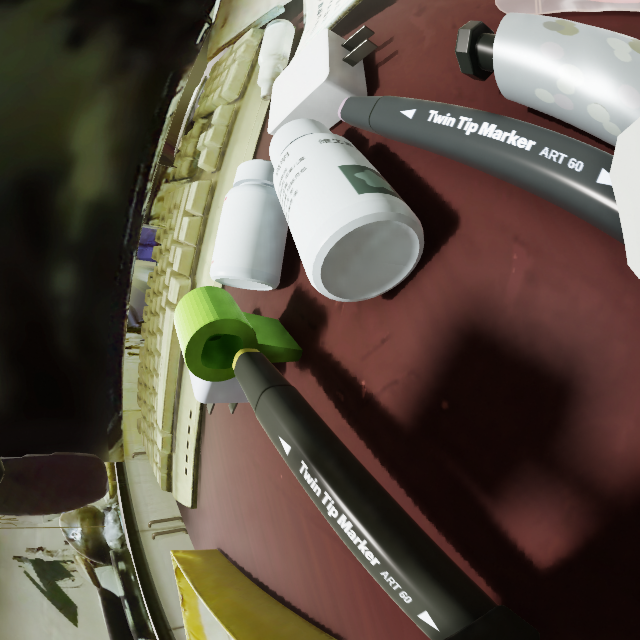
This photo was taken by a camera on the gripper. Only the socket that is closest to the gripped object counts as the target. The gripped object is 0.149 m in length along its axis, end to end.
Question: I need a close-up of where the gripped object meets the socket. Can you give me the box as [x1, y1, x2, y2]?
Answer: [170, 300, 320, 450]
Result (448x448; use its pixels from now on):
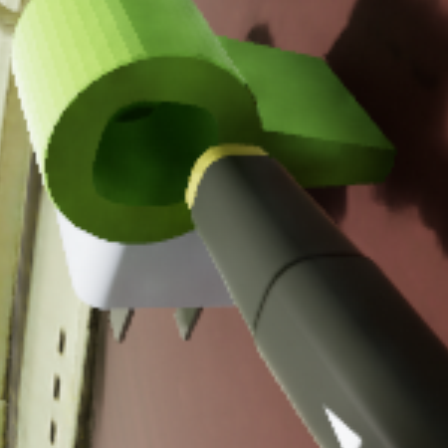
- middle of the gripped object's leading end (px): (225, 177)
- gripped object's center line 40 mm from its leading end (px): (381, 393)
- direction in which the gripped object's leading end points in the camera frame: [-0.55, -0.47, 0.69]
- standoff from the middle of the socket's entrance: 1.2 mm
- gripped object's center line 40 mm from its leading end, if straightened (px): (358, 402)
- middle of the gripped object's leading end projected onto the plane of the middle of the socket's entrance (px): (223, 172)
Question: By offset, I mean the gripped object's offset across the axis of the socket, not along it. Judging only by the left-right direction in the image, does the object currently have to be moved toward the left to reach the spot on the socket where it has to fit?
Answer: Yes
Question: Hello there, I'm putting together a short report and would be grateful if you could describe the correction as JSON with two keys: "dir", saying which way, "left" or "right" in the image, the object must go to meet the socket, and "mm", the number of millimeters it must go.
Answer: {"dir": "left", "mm": 6.7}
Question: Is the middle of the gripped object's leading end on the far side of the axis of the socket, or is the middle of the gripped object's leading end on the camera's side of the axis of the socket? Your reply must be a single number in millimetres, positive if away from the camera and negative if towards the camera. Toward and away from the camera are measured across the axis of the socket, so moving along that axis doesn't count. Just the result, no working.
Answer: +7.6
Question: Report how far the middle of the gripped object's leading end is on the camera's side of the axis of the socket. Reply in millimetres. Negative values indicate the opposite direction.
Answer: -7.6
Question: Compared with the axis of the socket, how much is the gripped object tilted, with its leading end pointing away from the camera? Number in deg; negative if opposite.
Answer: -1
